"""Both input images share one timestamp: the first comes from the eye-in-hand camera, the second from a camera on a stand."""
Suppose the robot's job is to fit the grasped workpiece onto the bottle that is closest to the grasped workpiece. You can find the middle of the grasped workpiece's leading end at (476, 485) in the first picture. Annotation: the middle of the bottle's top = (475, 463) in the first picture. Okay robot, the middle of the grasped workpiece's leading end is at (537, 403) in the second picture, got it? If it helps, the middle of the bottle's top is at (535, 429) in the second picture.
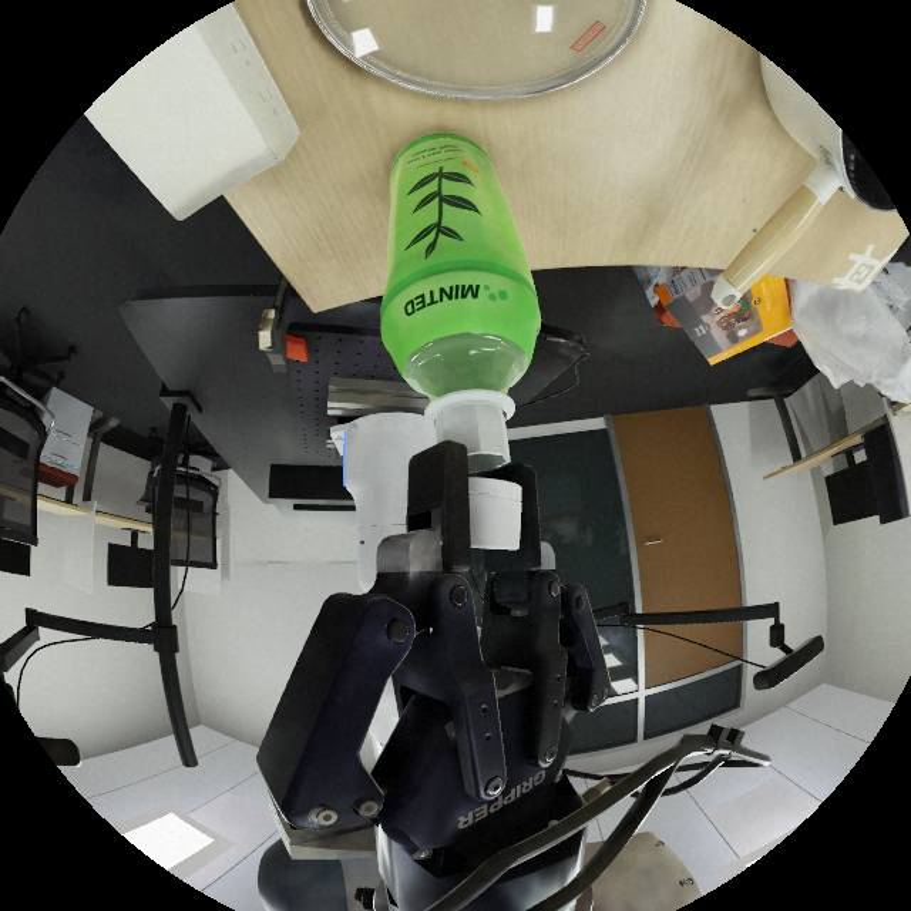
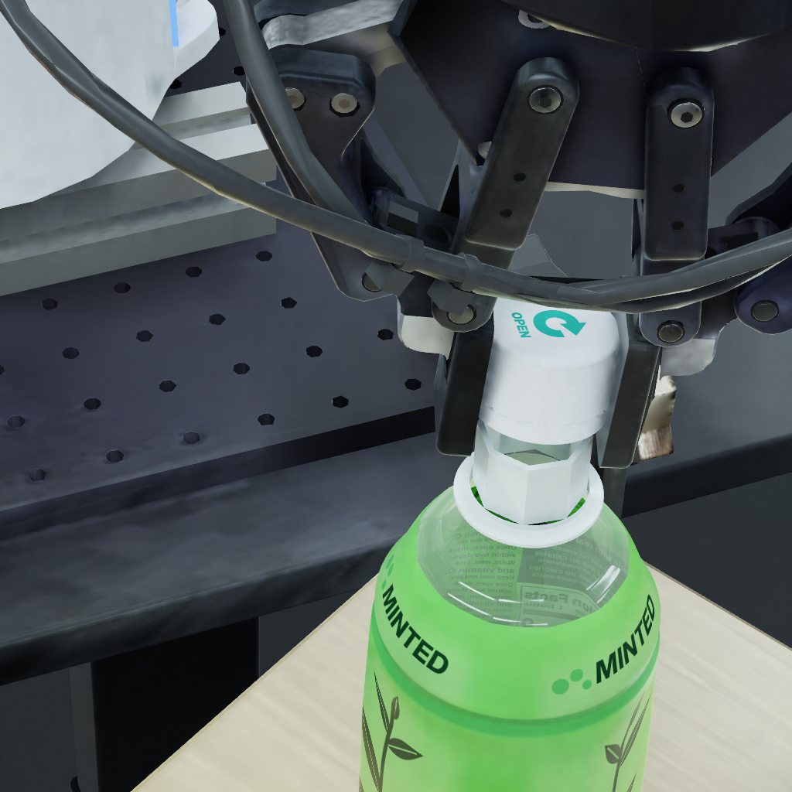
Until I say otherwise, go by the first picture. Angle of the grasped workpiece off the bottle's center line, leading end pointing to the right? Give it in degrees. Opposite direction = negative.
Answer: 8
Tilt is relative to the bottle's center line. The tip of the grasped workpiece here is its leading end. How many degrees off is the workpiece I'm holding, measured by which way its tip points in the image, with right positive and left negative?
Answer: 8°
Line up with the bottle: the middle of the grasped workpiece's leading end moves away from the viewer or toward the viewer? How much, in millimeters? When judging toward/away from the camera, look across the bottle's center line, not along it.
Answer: Toward, 0.1 mm
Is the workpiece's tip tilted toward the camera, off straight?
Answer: Yes.
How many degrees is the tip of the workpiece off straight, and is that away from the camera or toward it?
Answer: 2°, toward the camera
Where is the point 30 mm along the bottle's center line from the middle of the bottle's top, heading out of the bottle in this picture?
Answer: (483, 553)
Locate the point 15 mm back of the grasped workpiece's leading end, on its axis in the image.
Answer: (474, 530)
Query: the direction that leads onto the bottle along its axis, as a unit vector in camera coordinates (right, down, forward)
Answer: [-0.08, -0.95, 0.30]
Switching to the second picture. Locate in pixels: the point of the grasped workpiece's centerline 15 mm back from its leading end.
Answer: (547, 345)
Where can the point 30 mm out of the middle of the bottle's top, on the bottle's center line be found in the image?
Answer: (545, 324)
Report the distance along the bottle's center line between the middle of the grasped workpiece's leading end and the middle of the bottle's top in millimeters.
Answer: 7.5 mm
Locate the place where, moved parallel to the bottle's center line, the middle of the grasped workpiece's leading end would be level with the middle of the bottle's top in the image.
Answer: (535, 428)
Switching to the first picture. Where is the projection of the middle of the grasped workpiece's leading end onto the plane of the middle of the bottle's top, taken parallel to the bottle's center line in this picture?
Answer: (474, 463)
